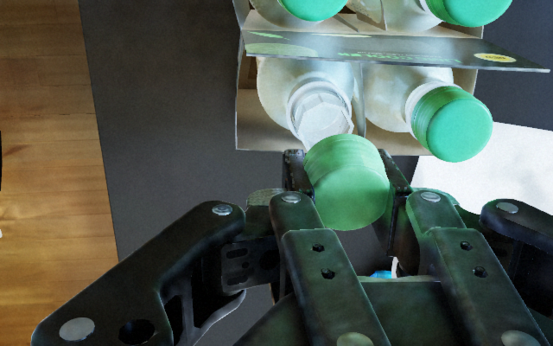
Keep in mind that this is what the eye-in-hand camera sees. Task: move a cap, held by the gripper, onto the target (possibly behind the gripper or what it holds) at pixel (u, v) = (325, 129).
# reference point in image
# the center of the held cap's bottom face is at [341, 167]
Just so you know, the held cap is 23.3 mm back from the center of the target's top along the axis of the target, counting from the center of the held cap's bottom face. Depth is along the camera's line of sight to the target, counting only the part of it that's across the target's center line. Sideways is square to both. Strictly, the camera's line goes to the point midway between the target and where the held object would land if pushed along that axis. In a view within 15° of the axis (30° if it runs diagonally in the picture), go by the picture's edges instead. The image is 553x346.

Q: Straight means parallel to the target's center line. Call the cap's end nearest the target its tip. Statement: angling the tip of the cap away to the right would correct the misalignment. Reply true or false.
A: false
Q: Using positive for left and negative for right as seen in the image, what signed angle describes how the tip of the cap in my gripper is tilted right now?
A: -5°
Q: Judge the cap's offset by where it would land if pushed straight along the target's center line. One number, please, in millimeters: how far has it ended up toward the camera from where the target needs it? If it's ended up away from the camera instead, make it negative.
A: -6 mm
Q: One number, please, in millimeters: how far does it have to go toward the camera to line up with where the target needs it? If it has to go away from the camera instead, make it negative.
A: +6 mm
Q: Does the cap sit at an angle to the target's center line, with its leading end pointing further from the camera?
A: No
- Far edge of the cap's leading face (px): [354, 195]
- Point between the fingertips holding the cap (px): [332, 174]
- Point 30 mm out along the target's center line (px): [339, 160]
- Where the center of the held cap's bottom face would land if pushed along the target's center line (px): [330, 142]
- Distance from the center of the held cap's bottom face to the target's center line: 6 mm
